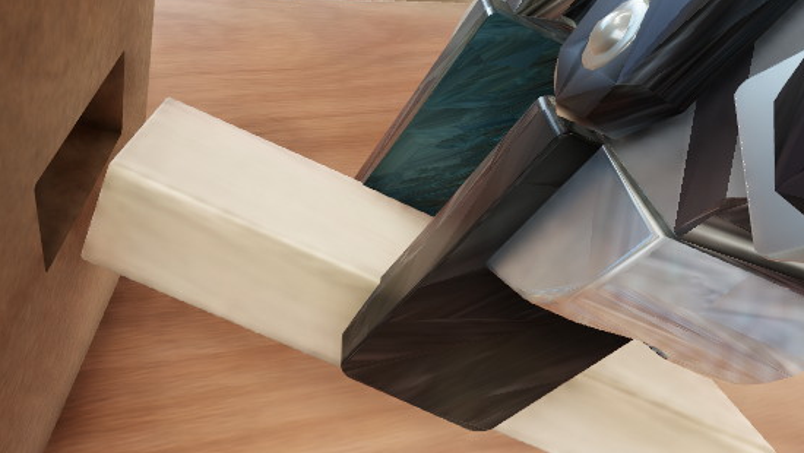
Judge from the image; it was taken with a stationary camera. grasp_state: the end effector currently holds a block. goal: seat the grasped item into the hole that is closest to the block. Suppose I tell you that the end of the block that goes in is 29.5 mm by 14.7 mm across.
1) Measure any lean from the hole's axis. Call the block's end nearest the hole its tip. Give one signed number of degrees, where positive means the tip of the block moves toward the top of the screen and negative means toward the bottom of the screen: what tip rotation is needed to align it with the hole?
-7.6
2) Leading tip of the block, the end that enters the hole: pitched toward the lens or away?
Toward the lens
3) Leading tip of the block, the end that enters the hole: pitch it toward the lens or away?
Away
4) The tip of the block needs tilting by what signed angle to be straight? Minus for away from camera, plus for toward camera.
-4.5°
